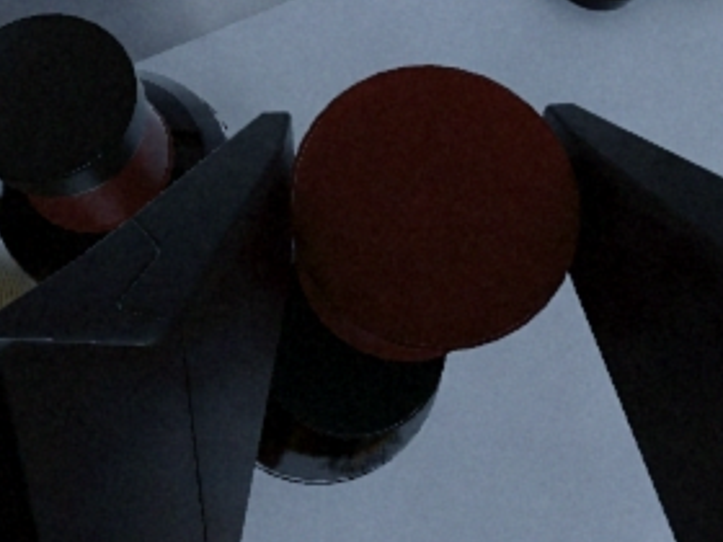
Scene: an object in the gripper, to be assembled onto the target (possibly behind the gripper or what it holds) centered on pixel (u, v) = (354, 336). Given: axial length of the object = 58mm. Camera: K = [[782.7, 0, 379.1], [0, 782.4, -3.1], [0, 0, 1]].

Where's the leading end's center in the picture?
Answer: x=404, y=246
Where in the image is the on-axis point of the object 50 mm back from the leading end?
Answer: x=434, y=210
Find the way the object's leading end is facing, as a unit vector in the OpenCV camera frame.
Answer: [-0.04, 0.38, 0.92]
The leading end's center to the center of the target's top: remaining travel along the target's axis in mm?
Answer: Hard to tell from nearly end-on: about 0 to 11 mm. A side view would settle it.
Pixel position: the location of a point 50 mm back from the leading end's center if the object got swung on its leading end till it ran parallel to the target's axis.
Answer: x=474, y=194
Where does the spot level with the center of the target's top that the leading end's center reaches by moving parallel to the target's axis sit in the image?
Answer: x=399, y=250
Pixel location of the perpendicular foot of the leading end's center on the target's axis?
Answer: x=357, y=336
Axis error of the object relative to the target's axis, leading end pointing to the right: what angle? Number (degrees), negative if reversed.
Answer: 5.6
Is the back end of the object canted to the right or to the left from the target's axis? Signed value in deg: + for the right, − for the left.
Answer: -5.6
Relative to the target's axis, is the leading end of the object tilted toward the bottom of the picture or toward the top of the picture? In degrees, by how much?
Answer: Up, 2.3 deg
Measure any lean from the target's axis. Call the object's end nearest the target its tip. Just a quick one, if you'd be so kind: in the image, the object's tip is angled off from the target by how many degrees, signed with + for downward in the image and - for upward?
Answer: -2.3°
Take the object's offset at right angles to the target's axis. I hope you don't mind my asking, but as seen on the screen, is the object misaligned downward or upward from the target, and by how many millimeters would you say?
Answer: Upward, 15 mm
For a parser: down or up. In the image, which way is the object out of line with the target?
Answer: up
